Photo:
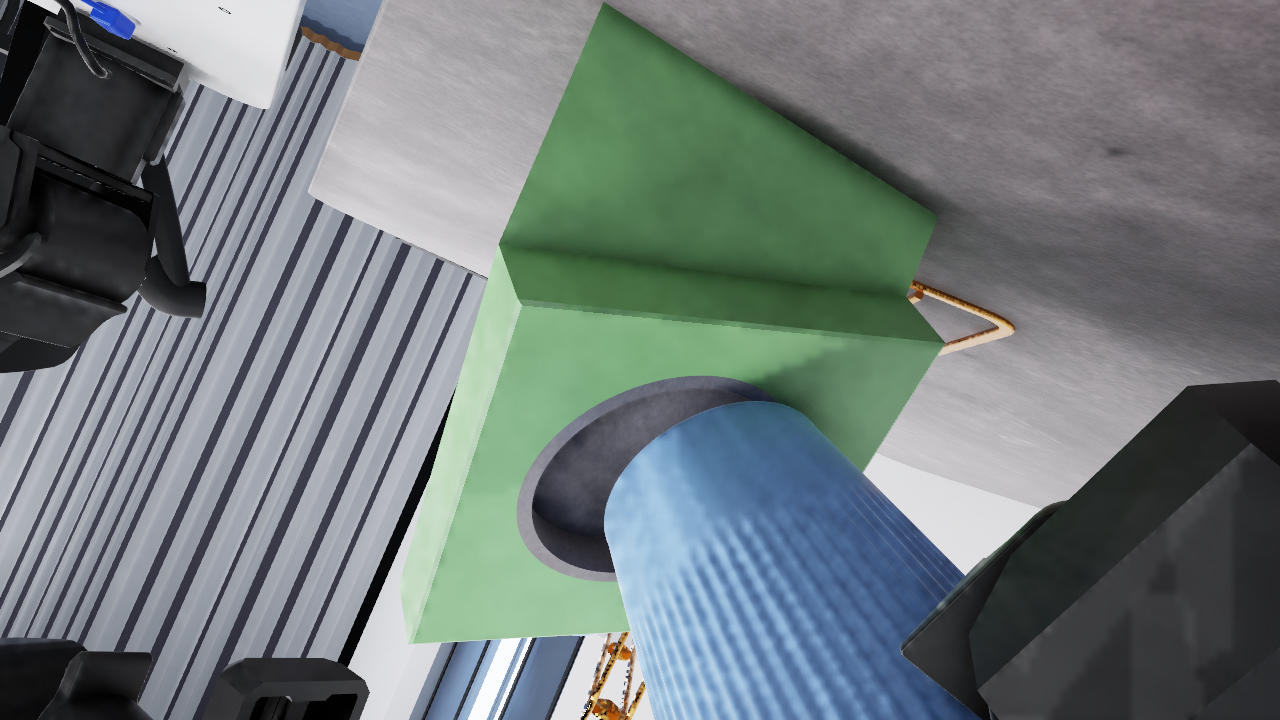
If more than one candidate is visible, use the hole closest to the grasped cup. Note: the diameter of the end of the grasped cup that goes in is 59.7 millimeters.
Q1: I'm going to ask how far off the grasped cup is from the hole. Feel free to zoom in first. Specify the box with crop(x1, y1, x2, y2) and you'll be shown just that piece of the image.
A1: crop(370, 40, 1050, 720)
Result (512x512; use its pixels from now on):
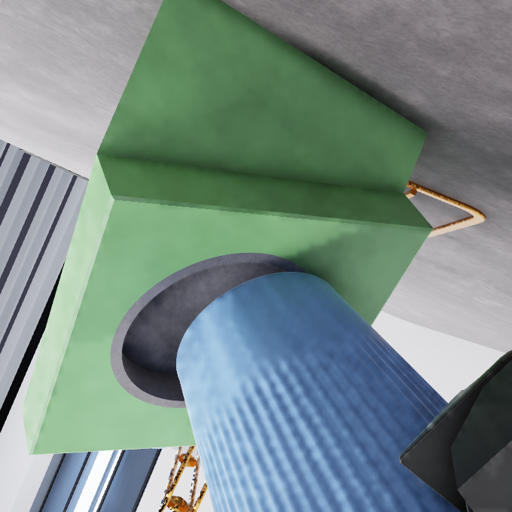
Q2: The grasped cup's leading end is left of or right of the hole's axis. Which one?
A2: Right
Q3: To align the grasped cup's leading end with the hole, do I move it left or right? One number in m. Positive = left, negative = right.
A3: 0.0116
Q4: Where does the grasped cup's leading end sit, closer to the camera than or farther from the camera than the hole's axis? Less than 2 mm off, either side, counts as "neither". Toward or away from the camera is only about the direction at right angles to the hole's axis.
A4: Farther
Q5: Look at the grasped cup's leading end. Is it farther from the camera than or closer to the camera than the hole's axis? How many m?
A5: 0.0053 m farther
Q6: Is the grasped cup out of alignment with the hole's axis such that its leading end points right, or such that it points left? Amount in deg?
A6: 3° left
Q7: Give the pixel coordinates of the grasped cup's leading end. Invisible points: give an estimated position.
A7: (258, 336)
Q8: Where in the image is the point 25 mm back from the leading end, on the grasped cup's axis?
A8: (292, 395)
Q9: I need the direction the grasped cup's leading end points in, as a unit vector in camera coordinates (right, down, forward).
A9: [-0.35, -0.61, 0.71]
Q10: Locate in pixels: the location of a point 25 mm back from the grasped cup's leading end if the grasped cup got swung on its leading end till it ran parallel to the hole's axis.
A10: (287, 397)
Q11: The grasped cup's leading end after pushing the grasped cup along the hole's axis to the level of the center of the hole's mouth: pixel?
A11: (255, 330)
